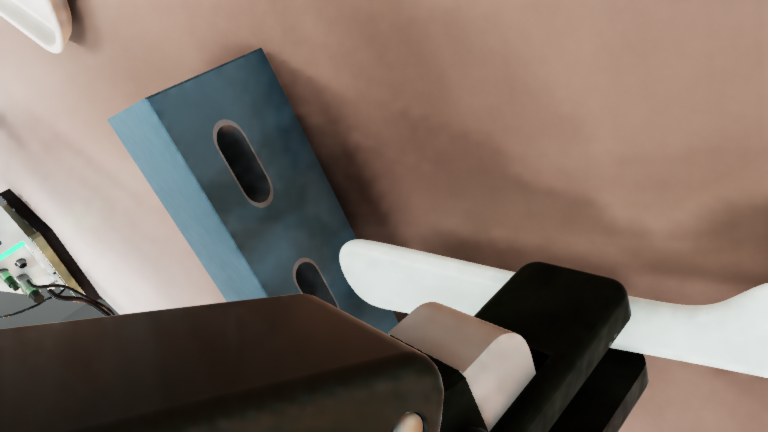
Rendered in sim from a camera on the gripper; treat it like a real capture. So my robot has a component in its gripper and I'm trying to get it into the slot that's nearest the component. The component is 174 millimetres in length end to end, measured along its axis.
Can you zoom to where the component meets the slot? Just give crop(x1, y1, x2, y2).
crop(240, 80, 560, 400)
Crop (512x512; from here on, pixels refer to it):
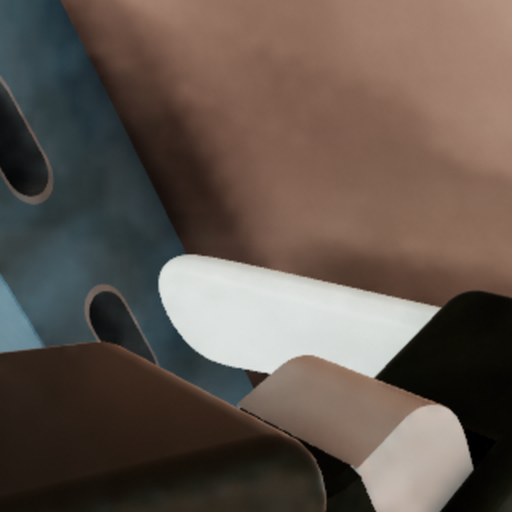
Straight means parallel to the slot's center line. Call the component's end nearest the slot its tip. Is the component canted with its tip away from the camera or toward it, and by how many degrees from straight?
Tip toward the camera, 4°
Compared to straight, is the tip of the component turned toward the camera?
Yes
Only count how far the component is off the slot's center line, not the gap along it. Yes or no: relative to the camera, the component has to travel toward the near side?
No
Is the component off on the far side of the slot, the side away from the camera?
No
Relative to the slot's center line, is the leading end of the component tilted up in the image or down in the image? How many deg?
up, 1 degree
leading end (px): [169, 303]
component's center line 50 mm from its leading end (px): [391, 347]
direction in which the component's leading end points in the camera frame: [-0.71, -0.05, 0.70]
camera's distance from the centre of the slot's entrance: 16.6 cm
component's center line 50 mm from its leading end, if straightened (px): [379, 337]
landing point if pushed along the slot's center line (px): [118, 295]
